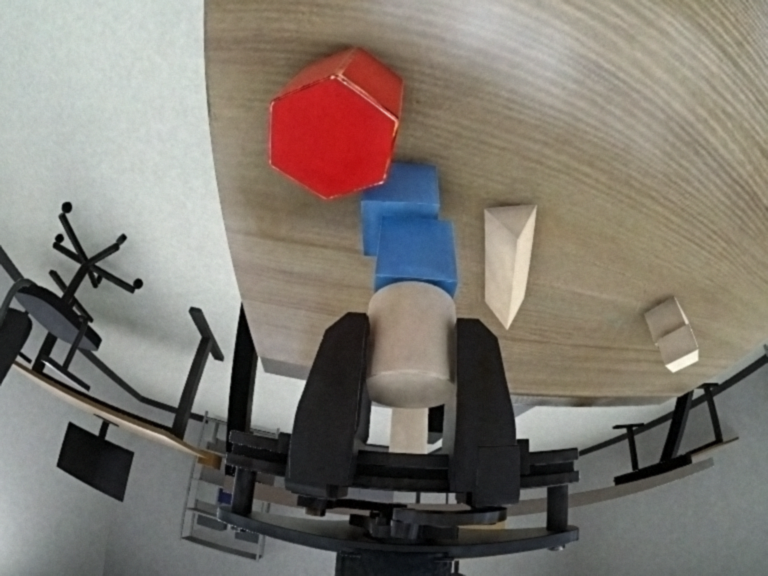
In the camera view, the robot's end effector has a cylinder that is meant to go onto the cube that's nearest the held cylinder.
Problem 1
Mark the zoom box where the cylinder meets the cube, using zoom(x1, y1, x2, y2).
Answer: zoom(290, 240, 510, 460)
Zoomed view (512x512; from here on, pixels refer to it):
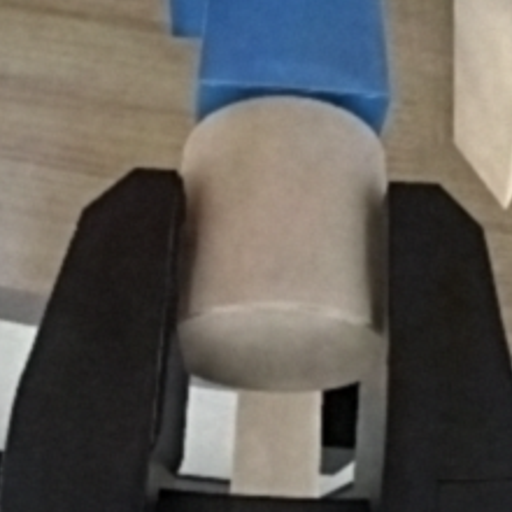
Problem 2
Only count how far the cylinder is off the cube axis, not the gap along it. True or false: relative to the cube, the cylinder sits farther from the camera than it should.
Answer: False
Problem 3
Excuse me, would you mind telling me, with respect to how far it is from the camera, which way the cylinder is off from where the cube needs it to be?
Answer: Too near the camera
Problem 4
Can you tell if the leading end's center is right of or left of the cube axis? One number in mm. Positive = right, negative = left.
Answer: -0.2
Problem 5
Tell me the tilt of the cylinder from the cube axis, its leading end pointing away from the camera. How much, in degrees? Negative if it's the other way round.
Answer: +1.9
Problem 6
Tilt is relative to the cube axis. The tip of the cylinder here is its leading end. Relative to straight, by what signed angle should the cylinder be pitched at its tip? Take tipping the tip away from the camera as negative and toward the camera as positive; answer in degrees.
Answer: +1.9°
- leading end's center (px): [284, 158]
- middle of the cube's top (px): [285, 149]
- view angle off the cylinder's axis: 53.5°
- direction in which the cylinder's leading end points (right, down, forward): [0.08, -0.77, 0.64]
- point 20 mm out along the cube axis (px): [281, 269]
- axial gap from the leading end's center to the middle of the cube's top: 3.1 mm
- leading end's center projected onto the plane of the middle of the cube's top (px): [284, 141]
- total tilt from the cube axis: 1.9°
